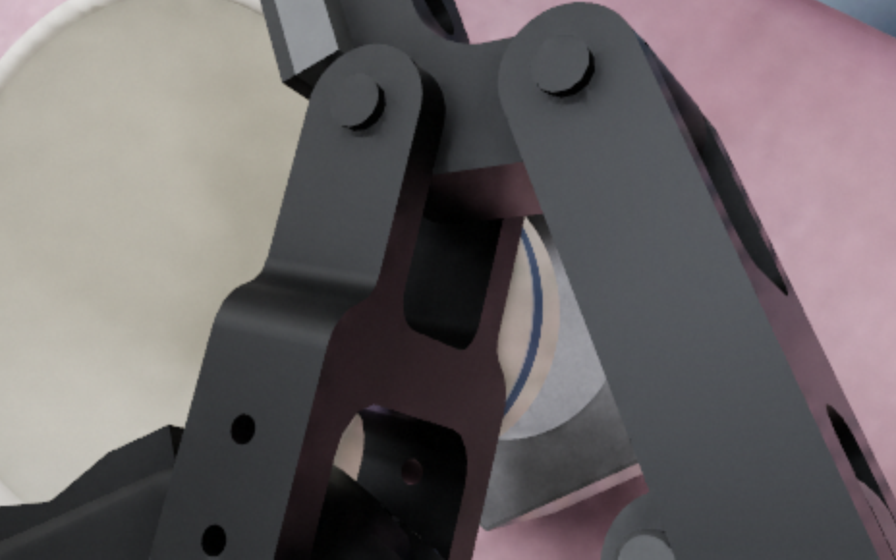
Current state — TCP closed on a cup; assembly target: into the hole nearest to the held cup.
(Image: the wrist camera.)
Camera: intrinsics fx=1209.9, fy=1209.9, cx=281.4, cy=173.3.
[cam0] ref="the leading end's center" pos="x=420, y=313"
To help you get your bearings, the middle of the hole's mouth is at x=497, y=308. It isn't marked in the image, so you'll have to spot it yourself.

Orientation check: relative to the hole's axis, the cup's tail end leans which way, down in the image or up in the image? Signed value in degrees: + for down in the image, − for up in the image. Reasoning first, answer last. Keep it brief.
Leading end at x=420, y=313
50 mm back along its center line: x=270, y=284
If it were straight, that would be at x=270, y=298
The difference has a component of 14.7 px up in the image
At about 6.95 px/mm, that's 14.7 / 6.95 = 2.1 mm
Its tail end leans asin(2.1 / 50) = 2° that way, so its leading end points down in the image
=> -2
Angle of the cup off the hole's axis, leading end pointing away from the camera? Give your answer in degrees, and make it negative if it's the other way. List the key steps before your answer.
Leading end at x=420, y=313
50 mm back along its center line: x=270, y=284
If it were straight, that would be at x=270, y=298
The difference has a component of 2.2 px farther from the camera
At about 5.82 px/mm, that's 2.2 / 5.82 = 0.4 mm
Its tail end leans asin(0.4 / 50) = 0° that way
=> 0
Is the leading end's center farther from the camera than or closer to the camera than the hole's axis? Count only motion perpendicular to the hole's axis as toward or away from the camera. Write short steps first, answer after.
Leading end at x=420, y=313, hole at x=497, y=308
Gap along the axis ≈ 67.4 mm
Pushed straight in, it lands at x=550, y=326
Its miss has a component of 54.8 px closer to the camera
Scale that way ≈ 4.18 px/mm
Offset = 54.8 / 4.18 = 13.1 mm
=> Closer
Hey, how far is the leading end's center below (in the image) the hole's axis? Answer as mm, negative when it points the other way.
2.7
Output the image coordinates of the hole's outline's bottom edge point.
x=485, y=437
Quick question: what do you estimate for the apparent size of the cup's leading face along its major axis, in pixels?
291 px
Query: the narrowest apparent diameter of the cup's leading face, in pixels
262 px
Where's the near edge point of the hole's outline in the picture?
x=624, y=322
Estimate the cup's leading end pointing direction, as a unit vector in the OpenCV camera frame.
[0.53, 0.18, 0.83]
